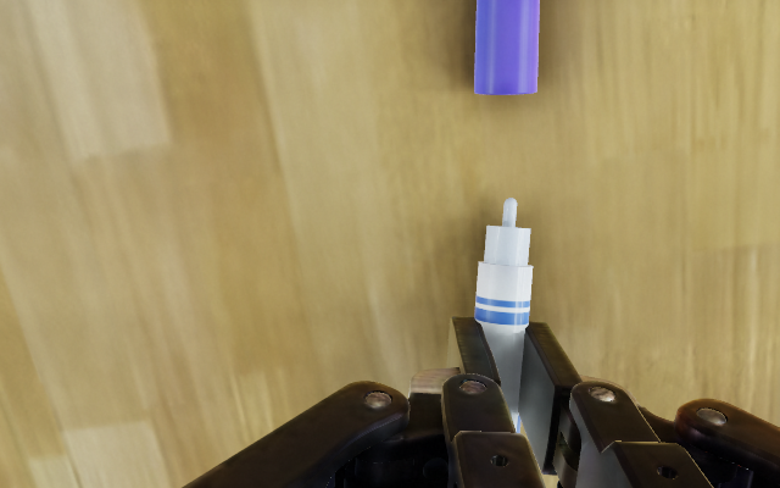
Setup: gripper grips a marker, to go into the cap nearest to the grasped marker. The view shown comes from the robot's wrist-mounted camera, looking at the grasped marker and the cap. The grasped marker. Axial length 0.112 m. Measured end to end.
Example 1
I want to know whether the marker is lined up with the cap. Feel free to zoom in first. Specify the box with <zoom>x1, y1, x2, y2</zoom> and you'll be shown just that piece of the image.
<zoom>340, 20, 670, 350</zoom>
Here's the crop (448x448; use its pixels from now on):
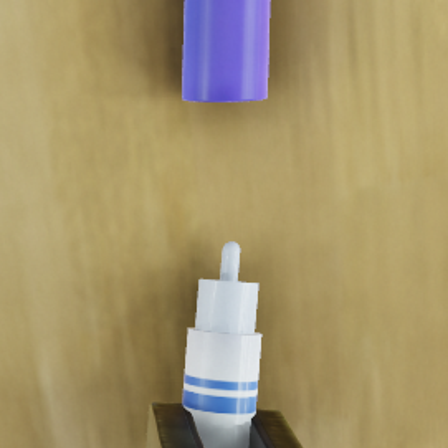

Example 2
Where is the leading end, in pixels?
(232, 241)

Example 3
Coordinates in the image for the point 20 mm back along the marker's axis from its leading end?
(223, 344)

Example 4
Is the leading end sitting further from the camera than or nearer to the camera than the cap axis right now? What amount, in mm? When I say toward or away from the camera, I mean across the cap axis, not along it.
Can't tell exactly from this view: somewhere between 4 mm nearer and 15 mm further. A closer look or another angle would help.

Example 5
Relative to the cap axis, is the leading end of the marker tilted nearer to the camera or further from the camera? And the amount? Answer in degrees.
15 degrees further

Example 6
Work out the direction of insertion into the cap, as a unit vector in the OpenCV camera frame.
[-0.03, -0.95, -0.30]

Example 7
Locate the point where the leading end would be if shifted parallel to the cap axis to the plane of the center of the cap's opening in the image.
(236, 97)

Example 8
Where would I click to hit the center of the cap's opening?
(224, 99)

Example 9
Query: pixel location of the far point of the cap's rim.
(224, 96)

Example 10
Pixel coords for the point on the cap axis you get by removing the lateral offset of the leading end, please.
(220, 245)

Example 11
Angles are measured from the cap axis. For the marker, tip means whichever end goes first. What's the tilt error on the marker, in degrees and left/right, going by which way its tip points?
3° right

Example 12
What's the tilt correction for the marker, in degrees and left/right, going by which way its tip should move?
3° left

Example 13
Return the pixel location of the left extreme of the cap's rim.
(188, 99)

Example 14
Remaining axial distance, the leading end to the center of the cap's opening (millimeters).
27 mm

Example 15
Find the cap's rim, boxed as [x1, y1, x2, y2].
[188, 96, 260, 101]

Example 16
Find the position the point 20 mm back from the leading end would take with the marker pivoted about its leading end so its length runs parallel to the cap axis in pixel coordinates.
(229, 339)

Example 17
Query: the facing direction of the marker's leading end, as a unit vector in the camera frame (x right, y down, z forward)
[0.07, -1.00, -0.05]

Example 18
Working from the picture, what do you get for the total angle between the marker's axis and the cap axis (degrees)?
15
